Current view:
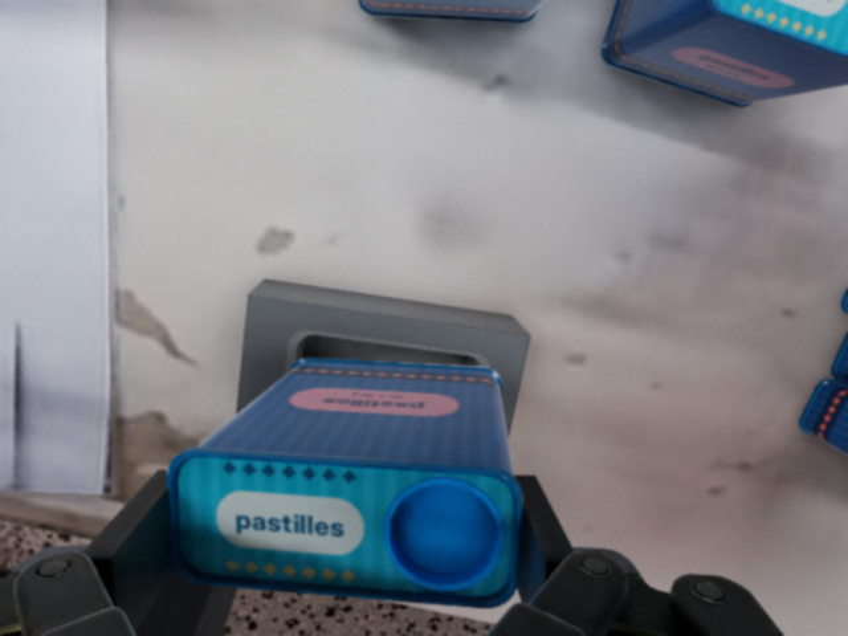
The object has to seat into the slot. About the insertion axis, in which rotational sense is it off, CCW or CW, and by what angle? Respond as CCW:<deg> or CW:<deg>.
CCW:8

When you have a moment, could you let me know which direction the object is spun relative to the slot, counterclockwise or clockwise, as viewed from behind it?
Counterclockwise

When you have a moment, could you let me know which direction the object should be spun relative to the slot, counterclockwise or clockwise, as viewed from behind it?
Clockwise

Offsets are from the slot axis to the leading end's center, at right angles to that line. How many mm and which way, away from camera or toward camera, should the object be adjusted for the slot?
6.0 mm away from the camera.

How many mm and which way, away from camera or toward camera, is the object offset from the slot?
6.0 mm toward the camera.

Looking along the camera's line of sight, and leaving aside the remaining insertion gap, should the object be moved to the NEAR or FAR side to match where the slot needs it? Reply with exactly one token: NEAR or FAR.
FAR

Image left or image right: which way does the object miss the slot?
Image right

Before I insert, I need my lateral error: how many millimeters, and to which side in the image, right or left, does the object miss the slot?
2.2 mm, right

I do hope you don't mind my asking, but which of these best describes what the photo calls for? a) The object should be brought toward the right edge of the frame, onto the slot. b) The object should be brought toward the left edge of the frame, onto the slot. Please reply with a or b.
b

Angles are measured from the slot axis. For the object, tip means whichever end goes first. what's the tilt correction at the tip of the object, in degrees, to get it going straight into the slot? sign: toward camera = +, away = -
+5°

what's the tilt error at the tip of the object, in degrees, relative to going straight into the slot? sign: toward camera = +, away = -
-5°

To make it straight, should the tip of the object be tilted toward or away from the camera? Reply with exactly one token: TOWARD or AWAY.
TOWARD

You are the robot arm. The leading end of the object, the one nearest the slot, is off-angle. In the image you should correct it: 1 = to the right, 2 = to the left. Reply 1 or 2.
2

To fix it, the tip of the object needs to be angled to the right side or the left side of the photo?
It needs to be angled to the left side.
